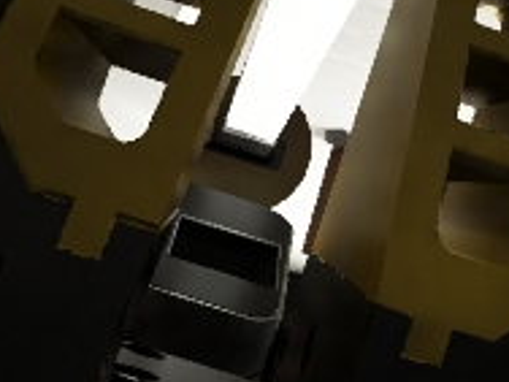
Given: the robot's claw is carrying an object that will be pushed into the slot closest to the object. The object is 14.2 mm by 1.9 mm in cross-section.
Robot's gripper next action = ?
Swing the object's rear end 2° to the left and 6° toward the bottom of the picture, pivoting on its leading end. Then push it straight in.
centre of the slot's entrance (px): [242, 144]
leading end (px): [248, 135]
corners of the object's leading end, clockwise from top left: [223, 124], [274, 139], [272, 145], [221, 130]
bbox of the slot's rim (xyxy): [204, 121, 280, 167]
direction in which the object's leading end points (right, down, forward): [-0.21, 0.23, 0.95]

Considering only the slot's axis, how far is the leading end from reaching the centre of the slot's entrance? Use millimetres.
Hard to tell when looking along the axis: probably 0 to 23 mm. A side view would help.
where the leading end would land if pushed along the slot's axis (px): [246, 139]
